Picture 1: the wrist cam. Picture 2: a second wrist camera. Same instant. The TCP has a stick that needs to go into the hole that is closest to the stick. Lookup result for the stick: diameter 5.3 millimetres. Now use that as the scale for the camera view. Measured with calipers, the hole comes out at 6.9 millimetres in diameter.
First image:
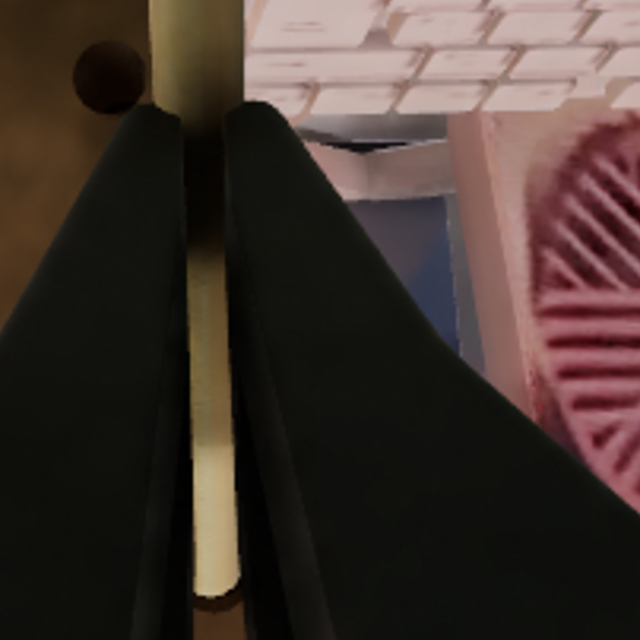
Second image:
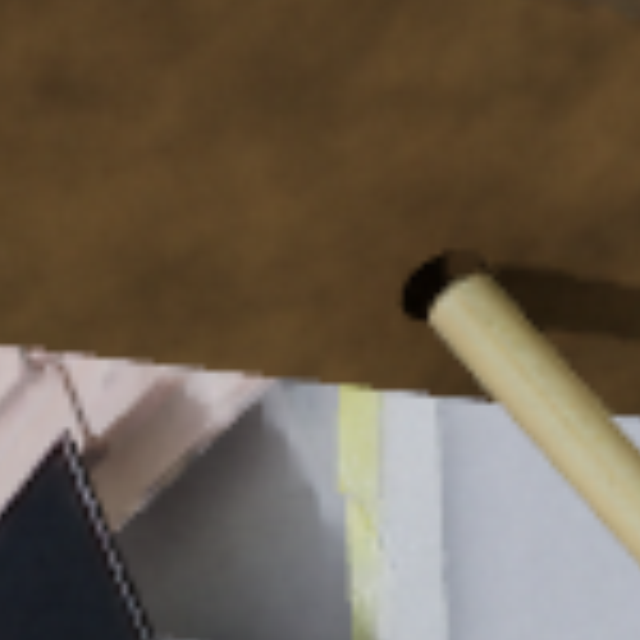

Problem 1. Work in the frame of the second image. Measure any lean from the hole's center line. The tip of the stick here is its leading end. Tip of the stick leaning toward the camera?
Yes

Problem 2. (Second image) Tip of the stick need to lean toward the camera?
No

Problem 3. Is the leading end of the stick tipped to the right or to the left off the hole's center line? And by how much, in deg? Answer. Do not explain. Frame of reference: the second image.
left, 9.9°

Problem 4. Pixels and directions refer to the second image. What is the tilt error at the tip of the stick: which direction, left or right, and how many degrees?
Left, 9.9°
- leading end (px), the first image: [210, 566]
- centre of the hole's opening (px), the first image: [213, 567]
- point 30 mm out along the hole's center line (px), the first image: [209, 581]
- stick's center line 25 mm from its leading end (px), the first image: [206, 423]
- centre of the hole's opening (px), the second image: [445, 286]
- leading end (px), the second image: [453, 292]
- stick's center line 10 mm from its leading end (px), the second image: [543, 396]
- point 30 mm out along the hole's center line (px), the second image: [633, 603]
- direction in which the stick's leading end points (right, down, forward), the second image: [-0.66, -0.73, 0.18]
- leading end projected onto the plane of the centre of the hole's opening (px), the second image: [448, 284]
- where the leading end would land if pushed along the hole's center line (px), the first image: [210, 565]

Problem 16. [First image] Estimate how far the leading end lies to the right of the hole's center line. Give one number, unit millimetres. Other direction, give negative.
-0.3
